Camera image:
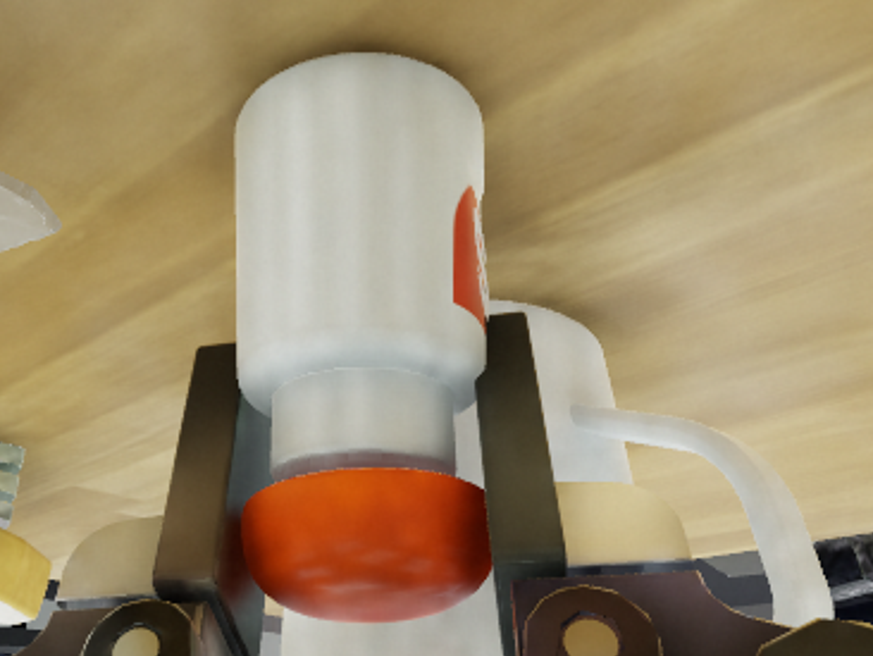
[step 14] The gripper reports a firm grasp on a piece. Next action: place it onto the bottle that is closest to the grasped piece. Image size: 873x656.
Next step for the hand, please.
Swing the piece's tail end 3.2° to the far side, pivoting on its leading end. Move the piece 1.8 mm to the near side. Then push it straight on.
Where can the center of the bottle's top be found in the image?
(363, 480)
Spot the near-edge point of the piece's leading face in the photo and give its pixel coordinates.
(366, 465)
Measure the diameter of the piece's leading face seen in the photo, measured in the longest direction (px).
253 px
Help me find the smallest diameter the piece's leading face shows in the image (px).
80 px
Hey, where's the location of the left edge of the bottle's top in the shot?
(269, 480)
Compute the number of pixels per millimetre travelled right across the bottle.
8.5
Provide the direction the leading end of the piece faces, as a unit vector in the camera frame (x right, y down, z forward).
[0.00, -0.88, 0.48]
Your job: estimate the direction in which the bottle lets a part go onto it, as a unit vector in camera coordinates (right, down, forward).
[0.02, -0.90, 0.43]
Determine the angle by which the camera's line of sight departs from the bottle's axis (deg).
73.4°
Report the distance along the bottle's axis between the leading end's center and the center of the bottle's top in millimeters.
3.1 mm
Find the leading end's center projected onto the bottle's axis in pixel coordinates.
(363, 505)
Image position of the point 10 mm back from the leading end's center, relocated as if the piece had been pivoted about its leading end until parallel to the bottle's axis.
(368, 596)
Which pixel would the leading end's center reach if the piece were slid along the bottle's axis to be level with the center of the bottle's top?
(366, 484)
